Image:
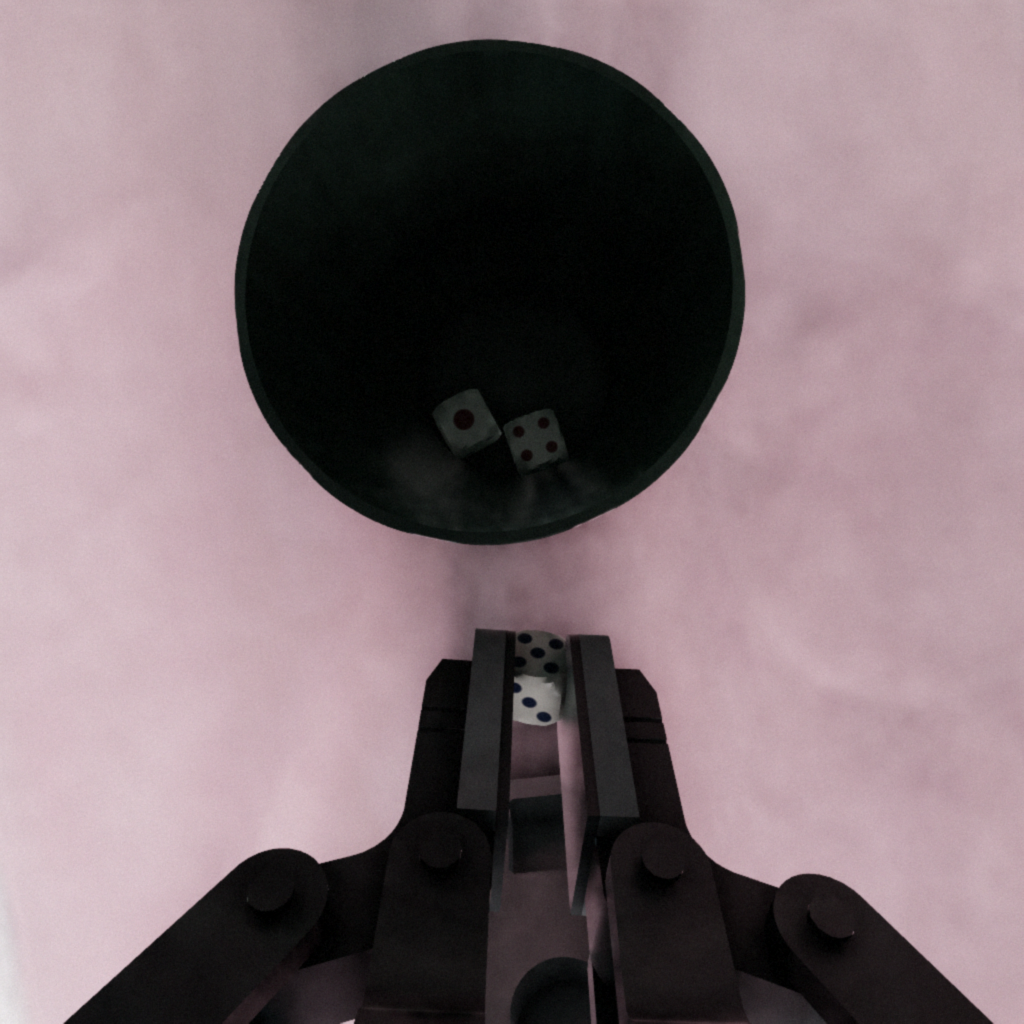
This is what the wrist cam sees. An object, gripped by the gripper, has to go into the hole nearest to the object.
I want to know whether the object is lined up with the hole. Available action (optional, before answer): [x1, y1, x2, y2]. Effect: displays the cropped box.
[360, 600, 690, 930]
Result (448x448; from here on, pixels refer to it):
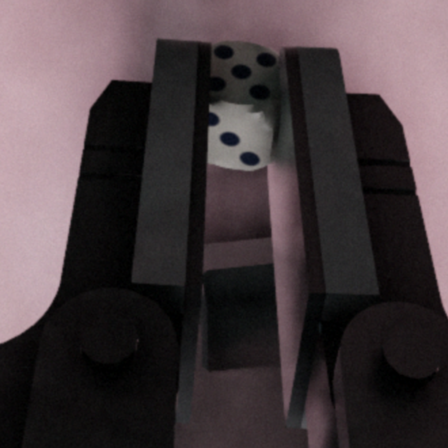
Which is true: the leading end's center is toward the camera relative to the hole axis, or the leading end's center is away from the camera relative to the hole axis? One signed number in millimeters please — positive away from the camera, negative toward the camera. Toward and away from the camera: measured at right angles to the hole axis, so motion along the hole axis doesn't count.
1.7
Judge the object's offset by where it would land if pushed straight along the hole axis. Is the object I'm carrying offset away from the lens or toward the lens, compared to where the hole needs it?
It's offset away from the lens.
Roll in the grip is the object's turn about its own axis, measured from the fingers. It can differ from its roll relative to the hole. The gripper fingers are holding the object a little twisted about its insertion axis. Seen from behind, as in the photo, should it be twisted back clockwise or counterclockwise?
Counterclockwise
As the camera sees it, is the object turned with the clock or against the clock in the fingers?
with
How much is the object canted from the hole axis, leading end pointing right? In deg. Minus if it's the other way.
-11
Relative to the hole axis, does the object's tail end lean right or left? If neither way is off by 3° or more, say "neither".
right
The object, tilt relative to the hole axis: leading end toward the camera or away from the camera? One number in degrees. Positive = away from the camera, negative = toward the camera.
5
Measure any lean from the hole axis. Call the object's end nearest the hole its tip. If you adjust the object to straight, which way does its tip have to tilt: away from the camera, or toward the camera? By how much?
Toward the camera, 5 degrees
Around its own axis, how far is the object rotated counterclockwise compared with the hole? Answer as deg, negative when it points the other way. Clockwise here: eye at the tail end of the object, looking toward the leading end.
-12
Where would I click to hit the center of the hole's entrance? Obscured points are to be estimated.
(259, 313)
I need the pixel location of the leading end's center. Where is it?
(234, 135)
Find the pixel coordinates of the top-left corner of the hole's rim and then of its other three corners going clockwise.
(200, 270), (312, 259), (324, 360), (201, 372)
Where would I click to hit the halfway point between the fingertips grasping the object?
(241, 138)
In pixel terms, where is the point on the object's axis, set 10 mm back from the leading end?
(240, 81)
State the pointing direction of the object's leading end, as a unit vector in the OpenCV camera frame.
[-0.06, 0.82, 0.57]
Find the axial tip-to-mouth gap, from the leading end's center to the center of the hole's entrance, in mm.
33.1
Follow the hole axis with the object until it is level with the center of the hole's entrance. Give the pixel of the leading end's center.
(262, 302)
